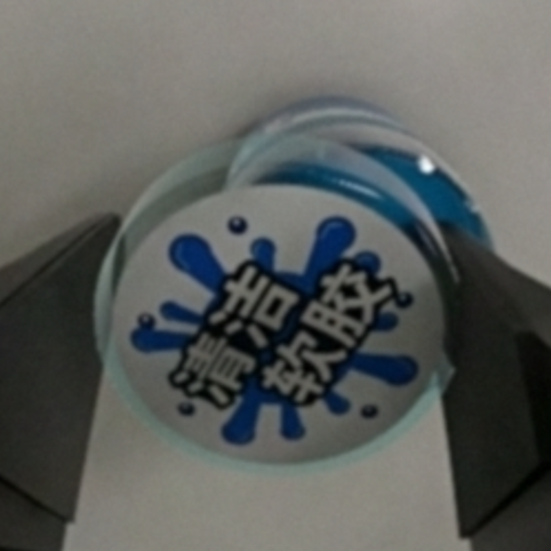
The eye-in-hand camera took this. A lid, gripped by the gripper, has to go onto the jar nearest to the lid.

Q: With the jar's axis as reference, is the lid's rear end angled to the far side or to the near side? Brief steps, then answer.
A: Leading end at [279, 298]
10 mm back along its center line: [278, 325]
If it were straight, that would be at [279, 321]
The difference has a component of 4.1 px to the far side
At about 4.97 px/mm, that's 4.1 / 4.97 = 0.8 mm
Its rear end leans asin(0.8 / 10) = 5° that way, so its leading end points to the near side
=> Far side
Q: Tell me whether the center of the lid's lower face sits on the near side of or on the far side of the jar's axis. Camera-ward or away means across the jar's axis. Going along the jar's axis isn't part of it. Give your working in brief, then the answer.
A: Leading end at [279, 298], jar at [355, 293]
Gap along the axis ≈ 12.1 mm
Pushed straight on, it lands at [279, 274]
Its miss has a component of 29.0 px to the near side
Scale that way ≈ 4.36 px/mm
Offset = 29.0 / 4.36 = 6.7 mm
=> Near side
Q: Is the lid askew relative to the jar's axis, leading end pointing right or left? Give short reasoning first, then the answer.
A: Leading end at [279, 298]
10 mm back along its center line: [278, 325]
If it were straight, that would be at [279, 321]
The difference has a component of 2.2 px left
At about 5.56 px/mm, that's 2.2 / 5.56 = 0.4 mm
Its rear end leans asin(0.4 / 10) = 2° that way, so its leading end points right
=> Right
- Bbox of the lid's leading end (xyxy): [113, 133, 448, 429]
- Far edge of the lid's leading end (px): [302, 428]
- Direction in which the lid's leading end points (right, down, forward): [0.02, -0.30, 0.95]
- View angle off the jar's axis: 25°
